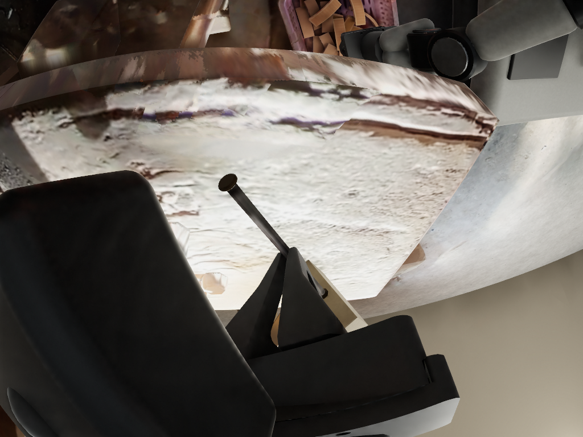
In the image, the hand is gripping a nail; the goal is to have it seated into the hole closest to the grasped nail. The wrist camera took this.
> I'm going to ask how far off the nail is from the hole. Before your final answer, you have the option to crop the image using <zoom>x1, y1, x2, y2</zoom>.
<zoom>280, 250, 380, 350</zoom>
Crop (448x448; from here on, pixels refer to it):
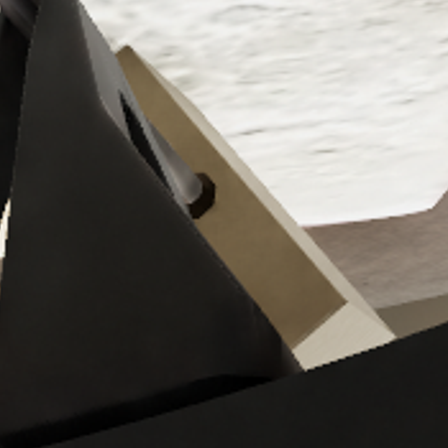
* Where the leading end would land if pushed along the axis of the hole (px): [222, 215]
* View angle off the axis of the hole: 28 degrees
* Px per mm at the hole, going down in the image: 5.5
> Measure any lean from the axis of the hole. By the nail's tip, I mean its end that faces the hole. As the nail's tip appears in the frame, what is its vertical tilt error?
Tip tilted down
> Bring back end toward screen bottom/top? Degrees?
Toward screen bottom, 4°
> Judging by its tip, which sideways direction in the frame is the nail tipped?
Left
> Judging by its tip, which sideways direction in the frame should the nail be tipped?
Right
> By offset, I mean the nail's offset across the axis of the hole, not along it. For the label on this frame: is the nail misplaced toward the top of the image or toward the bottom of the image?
Bottom
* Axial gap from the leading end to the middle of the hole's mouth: 15.4 mm
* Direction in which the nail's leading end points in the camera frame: [0.40, 0.56, 0.72]
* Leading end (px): [187, 190]
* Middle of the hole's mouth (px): [192, 195]
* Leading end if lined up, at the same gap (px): [156, 168]
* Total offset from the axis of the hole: 6.9 mm
